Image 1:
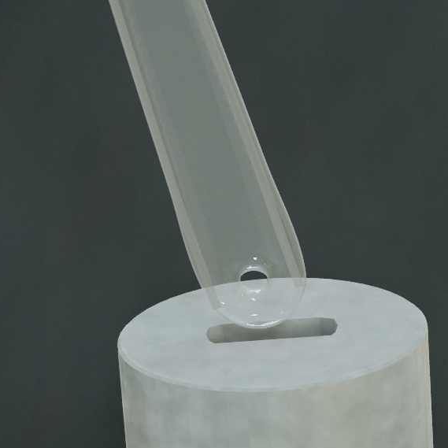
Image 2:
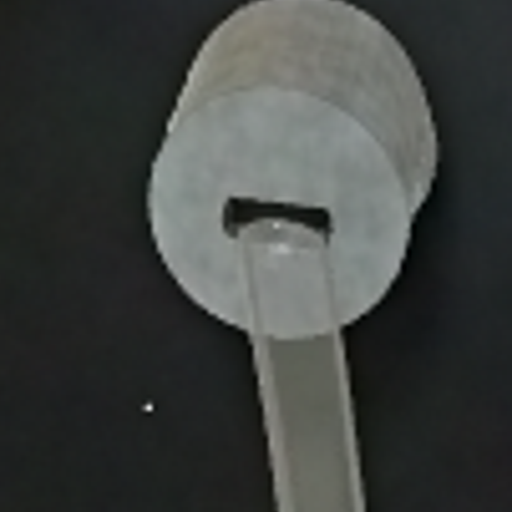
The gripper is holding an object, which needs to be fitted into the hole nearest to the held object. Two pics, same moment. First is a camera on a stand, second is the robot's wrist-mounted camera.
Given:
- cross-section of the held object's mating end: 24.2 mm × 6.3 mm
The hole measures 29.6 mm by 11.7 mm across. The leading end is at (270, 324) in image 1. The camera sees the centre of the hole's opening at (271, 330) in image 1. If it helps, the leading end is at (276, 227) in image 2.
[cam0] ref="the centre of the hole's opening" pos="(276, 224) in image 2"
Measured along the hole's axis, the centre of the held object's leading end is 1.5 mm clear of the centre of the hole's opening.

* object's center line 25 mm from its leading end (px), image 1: (237, 232)
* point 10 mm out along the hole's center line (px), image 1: (269, 288)
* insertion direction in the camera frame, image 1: [0.07, 0.94, 0.33]
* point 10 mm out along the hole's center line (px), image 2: (270, 247)
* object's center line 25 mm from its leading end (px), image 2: (284, 269)
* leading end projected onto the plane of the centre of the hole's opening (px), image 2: (277, 224)
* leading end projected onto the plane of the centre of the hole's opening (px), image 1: (271, 330)
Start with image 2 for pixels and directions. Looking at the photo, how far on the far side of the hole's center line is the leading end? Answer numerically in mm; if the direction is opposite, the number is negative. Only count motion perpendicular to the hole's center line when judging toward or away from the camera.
-0.1
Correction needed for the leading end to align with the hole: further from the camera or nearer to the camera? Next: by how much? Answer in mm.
further, 0.1 mm
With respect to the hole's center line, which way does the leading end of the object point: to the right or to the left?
left
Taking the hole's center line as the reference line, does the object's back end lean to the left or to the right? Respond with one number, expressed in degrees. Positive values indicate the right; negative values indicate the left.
11
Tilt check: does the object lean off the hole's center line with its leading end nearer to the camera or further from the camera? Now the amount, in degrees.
further, 14 degrees
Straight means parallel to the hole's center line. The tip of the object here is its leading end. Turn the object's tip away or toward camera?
toward
